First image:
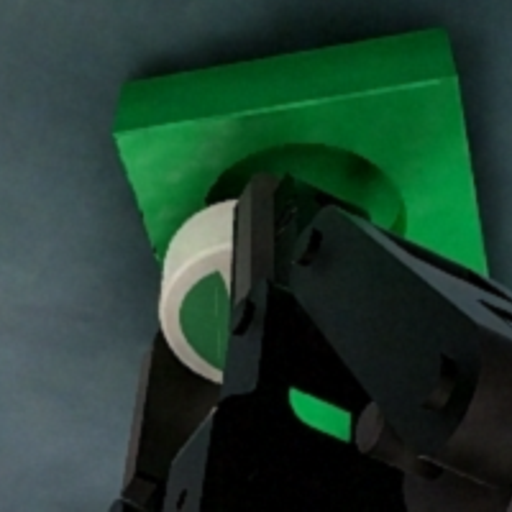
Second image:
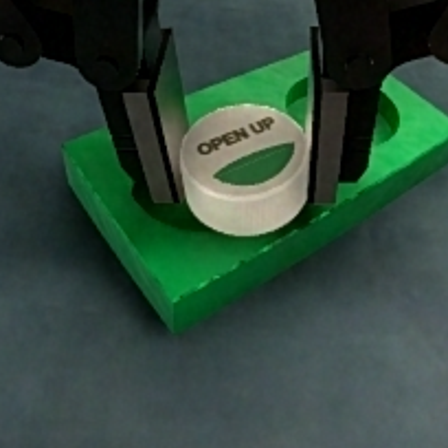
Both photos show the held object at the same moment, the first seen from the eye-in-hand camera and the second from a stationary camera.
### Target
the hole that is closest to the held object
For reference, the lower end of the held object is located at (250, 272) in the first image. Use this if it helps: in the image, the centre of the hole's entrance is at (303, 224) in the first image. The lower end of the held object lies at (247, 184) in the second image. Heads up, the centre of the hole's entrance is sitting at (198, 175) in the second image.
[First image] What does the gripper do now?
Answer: Swing the held object's tail end 9.0° away from the viewer, pivoting on its leading end. Shift the held object 10 mm to the right and 9 mm toward the viewer. Then push it straight in.
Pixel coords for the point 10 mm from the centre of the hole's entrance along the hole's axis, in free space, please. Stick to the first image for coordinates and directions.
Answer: (304, 263)
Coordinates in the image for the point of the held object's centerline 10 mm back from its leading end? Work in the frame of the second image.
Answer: (244, 158)
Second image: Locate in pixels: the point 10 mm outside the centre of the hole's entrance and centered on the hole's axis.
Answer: (199, 147)
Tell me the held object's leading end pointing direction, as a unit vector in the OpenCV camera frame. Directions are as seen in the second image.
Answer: [0.01, 0.70, 0.71]
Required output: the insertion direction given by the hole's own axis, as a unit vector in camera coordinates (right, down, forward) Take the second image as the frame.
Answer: [-0.13, 0.75, 0.65]
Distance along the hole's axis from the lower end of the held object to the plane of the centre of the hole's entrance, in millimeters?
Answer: 3 mm
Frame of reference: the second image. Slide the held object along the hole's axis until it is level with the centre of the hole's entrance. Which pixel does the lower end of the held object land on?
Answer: (246, 192)
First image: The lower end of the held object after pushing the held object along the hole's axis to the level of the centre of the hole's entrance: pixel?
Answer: (250, 261)
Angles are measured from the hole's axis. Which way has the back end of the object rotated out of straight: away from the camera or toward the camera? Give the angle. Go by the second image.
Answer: Toward the camera, 3.9°
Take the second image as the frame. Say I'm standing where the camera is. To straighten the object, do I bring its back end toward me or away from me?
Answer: Away
